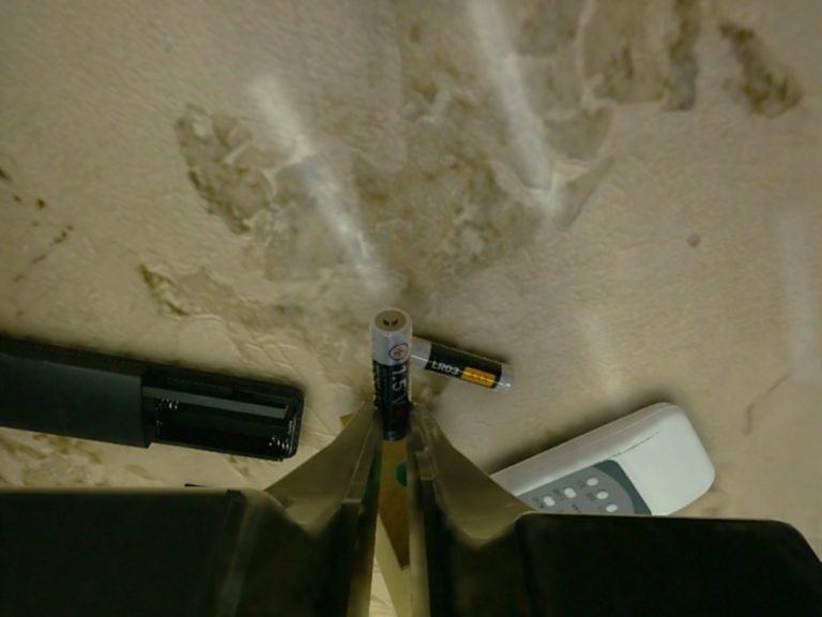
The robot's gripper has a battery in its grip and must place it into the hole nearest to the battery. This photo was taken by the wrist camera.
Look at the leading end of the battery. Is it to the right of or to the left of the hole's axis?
Left
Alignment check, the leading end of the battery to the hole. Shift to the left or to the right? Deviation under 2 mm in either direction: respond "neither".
Right
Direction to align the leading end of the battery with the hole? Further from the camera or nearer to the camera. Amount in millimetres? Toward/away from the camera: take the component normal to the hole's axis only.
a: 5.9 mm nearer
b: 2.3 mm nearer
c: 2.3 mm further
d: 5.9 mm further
c
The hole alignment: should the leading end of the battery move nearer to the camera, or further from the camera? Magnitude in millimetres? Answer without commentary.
2.3 mm further
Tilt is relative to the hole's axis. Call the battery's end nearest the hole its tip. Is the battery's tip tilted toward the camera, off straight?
No.
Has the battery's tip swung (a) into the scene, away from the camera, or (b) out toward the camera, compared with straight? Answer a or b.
a
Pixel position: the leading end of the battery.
[392, 428]
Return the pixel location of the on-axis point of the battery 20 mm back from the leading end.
[391, 383]
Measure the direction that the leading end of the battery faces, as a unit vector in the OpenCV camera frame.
[-0.01, 0.76, 0.65]
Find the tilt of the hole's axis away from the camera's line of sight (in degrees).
40
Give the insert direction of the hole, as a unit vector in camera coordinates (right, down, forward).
[-0.01, 0.85, 0.53]
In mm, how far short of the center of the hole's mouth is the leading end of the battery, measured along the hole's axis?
23.0 mm
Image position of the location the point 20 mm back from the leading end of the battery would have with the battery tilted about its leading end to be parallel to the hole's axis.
[392, 376]
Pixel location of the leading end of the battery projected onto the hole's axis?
[413, 422]
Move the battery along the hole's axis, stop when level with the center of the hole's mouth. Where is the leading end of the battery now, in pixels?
[393, 479]
